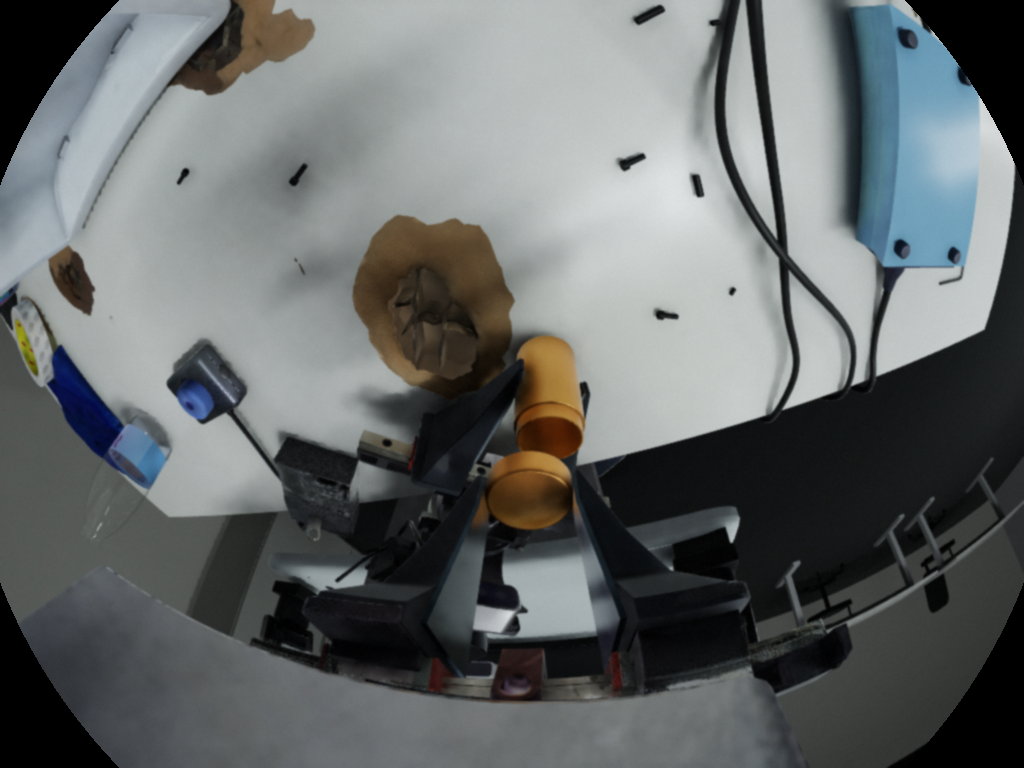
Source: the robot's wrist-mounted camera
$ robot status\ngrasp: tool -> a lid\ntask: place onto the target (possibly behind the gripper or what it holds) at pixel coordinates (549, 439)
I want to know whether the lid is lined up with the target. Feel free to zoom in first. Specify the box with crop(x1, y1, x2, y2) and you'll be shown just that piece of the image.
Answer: crop(420, 380, 610, 570)
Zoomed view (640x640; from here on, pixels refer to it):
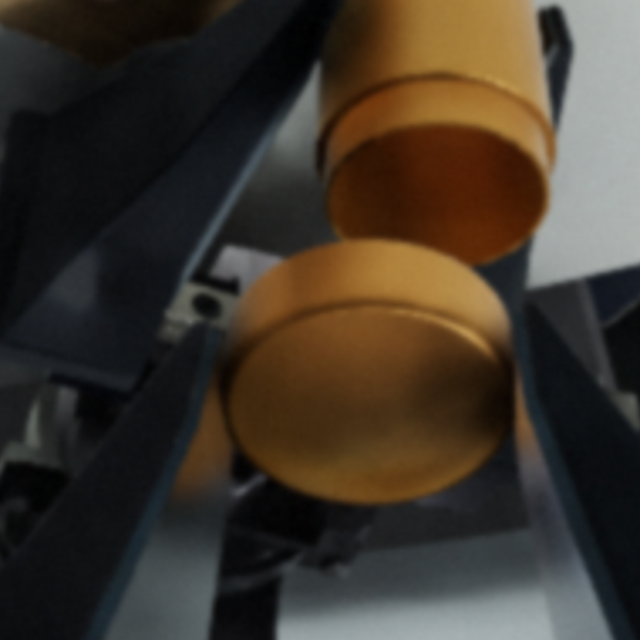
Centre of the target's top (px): (437, 201)
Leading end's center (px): (369, 350)
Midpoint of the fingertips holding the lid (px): (368, 341)
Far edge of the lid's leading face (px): (373, 447)
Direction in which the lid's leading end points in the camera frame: [0.04, -0.47, 0.88]
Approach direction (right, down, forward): [0.04, -0.64, 0.76]
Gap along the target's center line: 27.7 mm
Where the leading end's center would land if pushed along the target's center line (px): (370, 176)
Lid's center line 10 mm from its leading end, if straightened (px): (368, 423)

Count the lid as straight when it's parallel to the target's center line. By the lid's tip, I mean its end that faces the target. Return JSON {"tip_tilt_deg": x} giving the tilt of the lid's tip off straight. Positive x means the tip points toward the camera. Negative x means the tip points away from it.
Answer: {"tip_tilt_deg": -12}

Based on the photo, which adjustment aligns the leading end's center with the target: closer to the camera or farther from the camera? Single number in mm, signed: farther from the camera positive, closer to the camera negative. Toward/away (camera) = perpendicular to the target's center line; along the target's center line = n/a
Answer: 5.4

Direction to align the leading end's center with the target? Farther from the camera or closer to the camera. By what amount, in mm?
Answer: 5.4 mm farther
